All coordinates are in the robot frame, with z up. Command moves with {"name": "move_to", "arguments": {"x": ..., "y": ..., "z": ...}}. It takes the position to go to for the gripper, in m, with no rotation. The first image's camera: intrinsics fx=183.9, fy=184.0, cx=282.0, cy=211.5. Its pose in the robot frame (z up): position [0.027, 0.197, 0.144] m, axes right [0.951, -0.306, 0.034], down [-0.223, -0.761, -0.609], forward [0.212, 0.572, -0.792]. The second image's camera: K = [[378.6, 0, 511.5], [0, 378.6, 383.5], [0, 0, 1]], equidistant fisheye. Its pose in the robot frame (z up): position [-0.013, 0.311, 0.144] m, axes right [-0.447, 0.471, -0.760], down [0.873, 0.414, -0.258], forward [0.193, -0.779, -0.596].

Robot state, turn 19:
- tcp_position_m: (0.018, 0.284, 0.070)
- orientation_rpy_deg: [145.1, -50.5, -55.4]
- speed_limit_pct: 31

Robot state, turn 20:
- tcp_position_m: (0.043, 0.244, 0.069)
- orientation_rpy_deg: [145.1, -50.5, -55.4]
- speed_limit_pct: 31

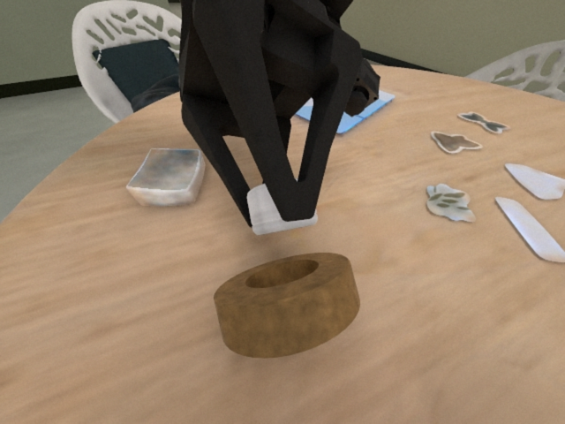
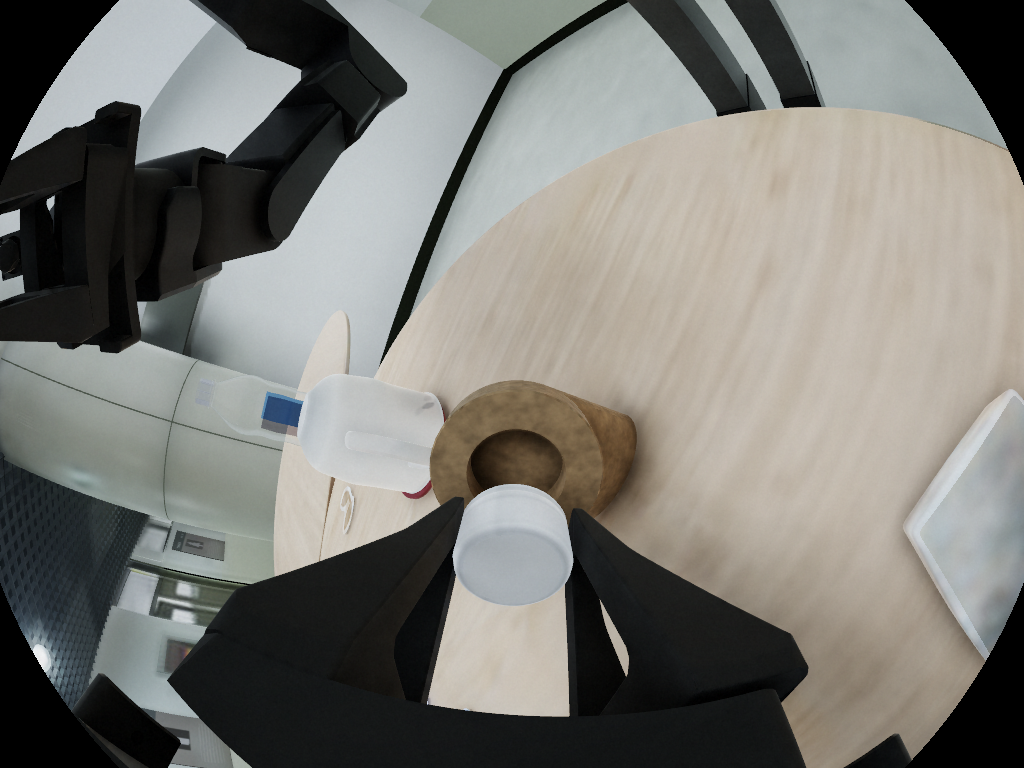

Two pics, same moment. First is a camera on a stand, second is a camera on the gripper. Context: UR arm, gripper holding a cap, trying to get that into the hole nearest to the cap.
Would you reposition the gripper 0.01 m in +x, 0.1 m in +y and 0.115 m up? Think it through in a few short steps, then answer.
Now at (0.043, 0.244, 0.069)
Move by (0.010, 0.100, 0.115)
x: 0.043 + 0.010 = 0.053
y: 0.244 + 0.100 = 0.344
z: 0.069 + 0.115 = 0.184
Answer: {"name": "move_to", "arguments": {"x": 0.053, "y": 0.344, "z": 0.184}}
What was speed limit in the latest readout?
31%
